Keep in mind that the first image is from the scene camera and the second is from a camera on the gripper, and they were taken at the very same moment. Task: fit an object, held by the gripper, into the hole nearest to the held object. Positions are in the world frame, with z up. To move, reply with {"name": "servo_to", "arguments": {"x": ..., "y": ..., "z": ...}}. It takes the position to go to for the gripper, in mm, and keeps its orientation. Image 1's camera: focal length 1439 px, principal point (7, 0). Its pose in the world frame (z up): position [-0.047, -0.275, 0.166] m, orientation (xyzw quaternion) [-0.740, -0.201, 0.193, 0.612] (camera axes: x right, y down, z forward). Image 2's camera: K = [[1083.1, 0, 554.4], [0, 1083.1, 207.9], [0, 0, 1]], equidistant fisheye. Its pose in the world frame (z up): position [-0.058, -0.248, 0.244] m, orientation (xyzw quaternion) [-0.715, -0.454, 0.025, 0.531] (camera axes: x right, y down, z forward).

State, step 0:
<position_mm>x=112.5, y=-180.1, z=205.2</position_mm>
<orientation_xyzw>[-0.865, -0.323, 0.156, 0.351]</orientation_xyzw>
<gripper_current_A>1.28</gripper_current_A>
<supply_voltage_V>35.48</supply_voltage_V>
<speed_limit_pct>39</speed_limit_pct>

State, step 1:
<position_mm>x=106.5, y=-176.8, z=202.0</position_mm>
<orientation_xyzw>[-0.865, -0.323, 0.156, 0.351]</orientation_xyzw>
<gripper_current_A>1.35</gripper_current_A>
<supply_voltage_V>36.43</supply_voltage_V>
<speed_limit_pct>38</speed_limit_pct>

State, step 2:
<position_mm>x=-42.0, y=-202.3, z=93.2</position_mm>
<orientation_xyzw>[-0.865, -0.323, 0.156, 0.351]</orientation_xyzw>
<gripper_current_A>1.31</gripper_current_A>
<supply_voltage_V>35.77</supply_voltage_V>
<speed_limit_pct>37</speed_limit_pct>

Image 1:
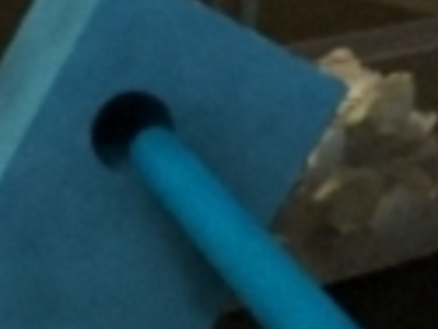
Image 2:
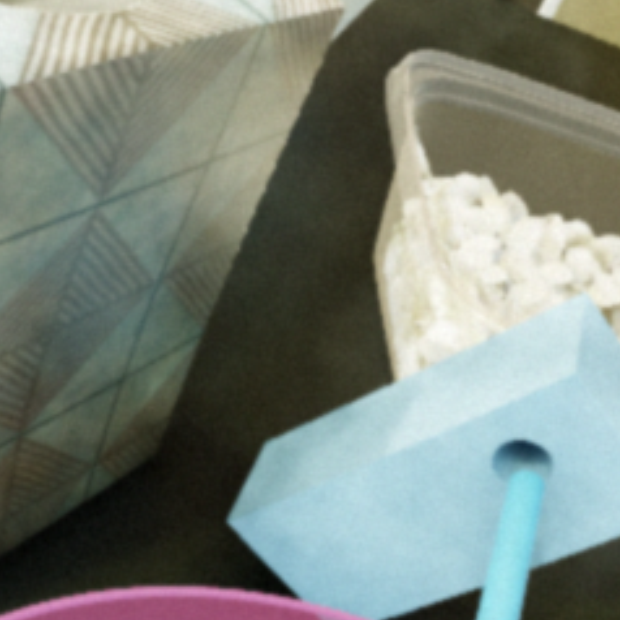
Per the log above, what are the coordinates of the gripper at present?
x=-42.0, y=-202.3, z=93.2
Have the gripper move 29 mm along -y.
{"name": "servo_to", "arguments": {"x": -42.0, "y": -231.3, "z": 93.2}}
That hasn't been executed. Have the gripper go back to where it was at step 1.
{"name": "servo_to", "arguments": {"x": 106.5, "y": -176.8, "z": 202.0}}
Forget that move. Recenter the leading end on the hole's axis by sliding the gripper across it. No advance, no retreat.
{"name": "servo_to", "arguments": {"x": -43.7, "y": -203.8, "z": 95.3}}
